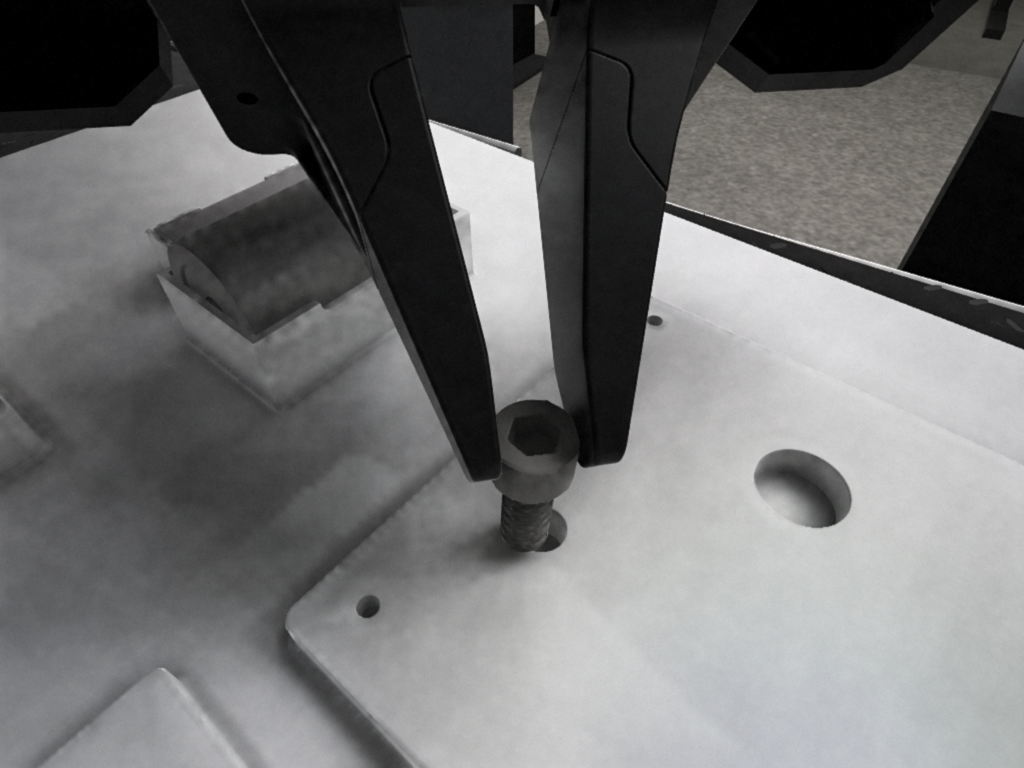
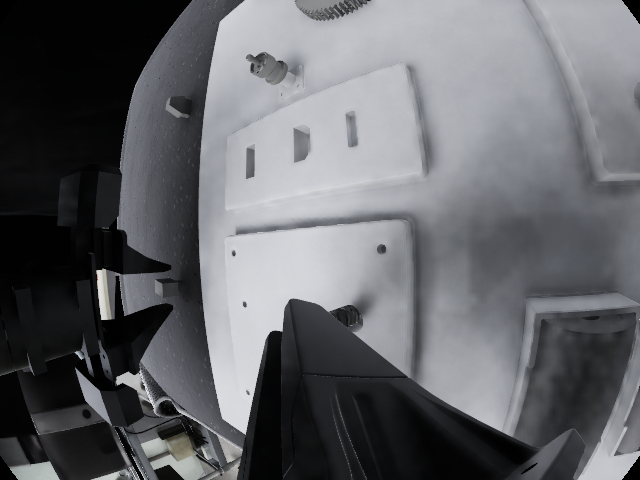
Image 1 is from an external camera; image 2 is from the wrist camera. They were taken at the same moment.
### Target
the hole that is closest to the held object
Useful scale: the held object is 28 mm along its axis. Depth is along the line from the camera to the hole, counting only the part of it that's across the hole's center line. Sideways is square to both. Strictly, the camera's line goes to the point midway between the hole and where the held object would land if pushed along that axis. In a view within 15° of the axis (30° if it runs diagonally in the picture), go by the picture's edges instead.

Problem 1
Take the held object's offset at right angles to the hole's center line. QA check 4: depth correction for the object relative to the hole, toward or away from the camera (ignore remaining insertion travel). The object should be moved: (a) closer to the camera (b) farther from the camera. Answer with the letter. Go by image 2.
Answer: b
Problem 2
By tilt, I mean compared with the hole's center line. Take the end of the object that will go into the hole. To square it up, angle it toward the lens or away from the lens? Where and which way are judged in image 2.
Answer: Away from the lens
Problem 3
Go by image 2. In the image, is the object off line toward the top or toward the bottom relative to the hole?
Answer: Toward the top
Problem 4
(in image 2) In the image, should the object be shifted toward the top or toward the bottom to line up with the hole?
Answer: Toward the bottom
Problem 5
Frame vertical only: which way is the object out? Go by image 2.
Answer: Toward the top
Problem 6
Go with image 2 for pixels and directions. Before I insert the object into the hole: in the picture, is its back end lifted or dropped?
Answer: Lifted
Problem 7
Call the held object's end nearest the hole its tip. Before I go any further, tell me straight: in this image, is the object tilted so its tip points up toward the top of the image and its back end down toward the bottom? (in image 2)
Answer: No
